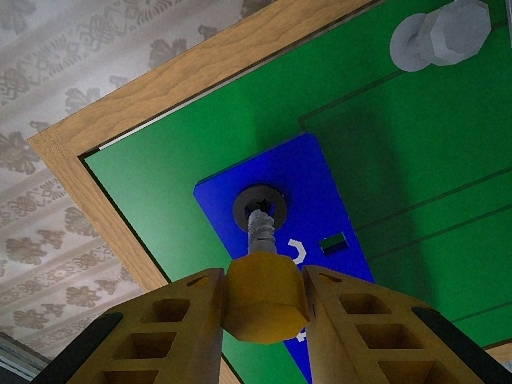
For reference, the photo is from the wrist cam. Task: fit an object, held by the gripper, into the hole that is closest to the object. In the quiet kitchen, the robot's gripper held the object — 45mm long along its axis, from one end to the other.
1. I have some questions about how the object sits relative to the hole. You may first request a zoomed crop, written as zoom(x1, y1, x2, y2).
zoom(170, 170, 310, 310)
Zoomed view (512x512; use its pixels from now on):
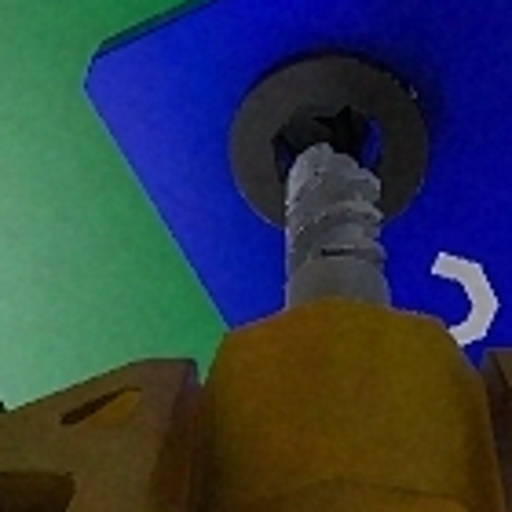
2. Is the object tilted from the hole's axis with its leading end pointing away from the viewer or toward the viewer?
Toward
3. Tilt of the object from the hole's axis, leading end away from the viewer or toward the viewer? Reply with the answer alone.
Toward
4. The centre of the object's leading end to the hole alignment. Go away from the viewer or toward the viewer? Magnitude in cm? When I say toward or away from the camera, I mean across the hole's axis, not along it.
0.0 cm
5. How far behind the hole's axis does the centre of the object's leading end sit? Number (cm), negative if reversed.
0.0
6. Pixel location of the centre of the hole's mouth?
(329, 152)
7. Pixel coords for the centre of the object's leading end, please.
(332, 170)
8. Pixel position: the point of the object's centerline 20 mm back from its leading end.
(337, 312)
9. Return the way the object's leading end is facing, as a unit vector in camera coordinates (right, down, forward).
[-0.01, -0.62, 0.79]
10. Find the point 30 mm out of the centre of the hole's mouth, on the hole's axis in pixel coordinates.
(335, 293)
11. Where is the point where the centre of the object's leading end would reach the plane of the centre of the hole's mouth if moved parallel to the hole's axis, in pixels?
(331, 149)
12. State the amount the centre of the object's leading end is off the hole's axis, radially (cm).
0.0
